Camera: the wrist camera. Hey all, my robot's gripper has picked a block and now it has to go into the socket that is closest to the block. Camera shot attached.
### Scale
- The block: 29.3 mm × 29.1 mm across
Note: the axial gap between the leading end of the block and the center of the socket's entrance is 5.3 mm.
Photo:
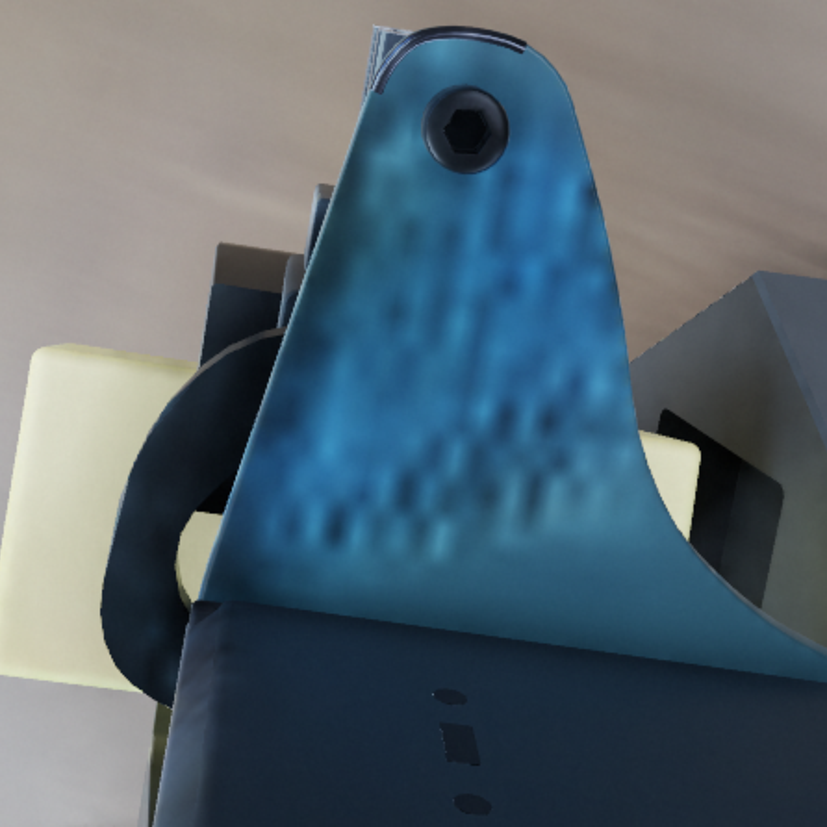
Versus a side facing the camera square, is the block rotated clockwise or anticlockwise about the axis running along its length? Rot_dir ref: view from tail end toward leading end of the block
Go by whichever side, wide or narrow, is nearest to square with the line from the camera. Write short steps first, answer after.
Across its leading end, its midline runs from [620, 722] to [662, 434]
Square to the camera, that would run from [624, 725] to [657, 434]
So it's rolled about 7° clockwise
Answer: Clockwise
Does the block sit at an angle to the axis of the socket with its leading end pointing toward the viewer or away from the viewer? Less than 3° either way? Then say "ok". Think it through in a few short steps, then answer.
If it were straight, the block would be seen about 66° from end-on
It's seen about 74° from end-on
Its tail end leans 74 - 66 = 8° away from the viewer, so its leading end points toward the viewer
Answer: Toward
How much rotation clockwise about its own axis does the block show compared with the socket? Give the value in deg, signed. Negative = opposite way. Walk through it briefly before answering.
Across its leading end, its midline runs from [620, 722] to [662, 434]
Matched to the socket, that would run from [614, 713] to [669, 439]
So it's rolled about 11° anticlockwise
Answer: -11
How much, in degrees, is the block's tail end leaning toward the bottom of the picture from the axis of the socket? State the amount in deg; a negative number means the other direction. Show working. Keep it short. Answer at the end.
Leading end at [641, 577]
50 mm back along its center line: [145, 509]
If it were straight, that would be at [145, 537]
The difference has a component of 28.8 px toward the top of the picture
At about 10.65 px/mm, that's 28.8 / 10.65 = 2.7 mm
Its tail end leans asin(2.7 / 50) = 3° that way, so its leading end points toward the bottom of the picture
Answer: -3
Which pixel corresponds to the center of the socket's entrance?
[690, 584]
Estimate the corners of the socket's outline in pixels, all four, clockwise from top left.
[662, 405], [786, 487], [724, 790], [612, 663]
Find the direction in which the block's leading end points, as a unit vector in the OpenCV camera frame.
[0.98, 0.15, 0.12]
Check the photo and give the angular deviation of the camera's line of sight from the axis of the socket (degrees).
65°
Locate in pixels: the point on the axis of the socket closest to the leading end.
[642, 580]
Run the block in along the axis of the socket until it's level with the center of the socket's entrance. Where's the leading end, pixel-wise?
[689, 581]
